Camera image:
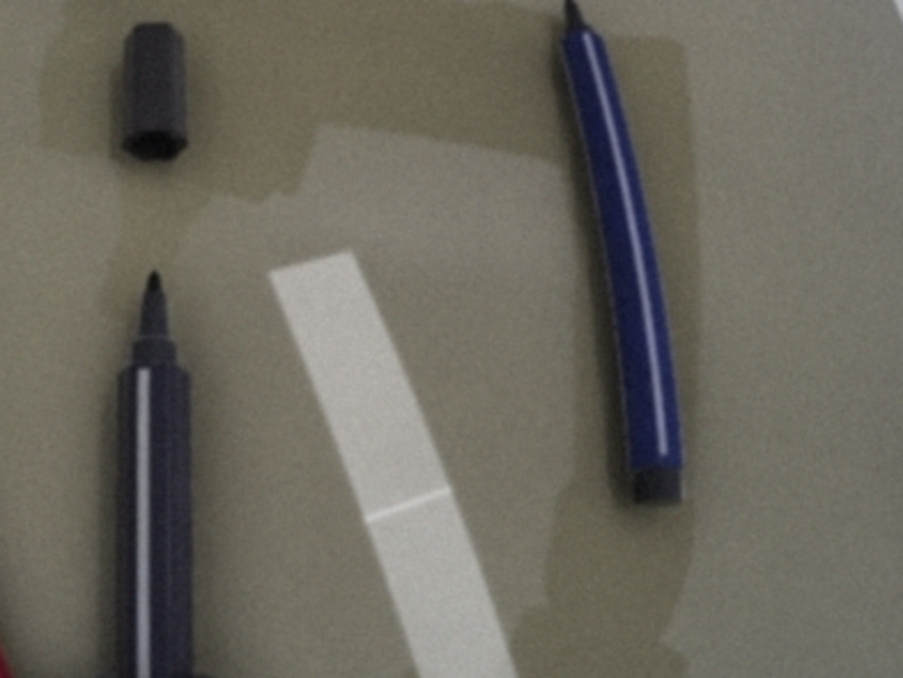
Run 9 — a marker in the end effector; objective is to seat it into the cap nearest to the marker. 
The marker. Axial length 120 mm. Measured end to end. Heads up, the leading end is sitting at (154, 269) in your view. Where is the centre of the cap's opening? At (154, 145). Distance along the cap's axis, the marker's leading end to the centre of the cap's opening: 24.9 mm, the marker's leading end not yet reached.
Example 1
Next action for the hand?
It's lined up and straight, so slide it straight in.
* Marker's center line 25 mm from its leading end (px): (153, 420)
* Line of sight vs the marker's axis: 61 degrees
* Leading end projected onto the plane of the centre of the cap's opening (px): (153, 143)
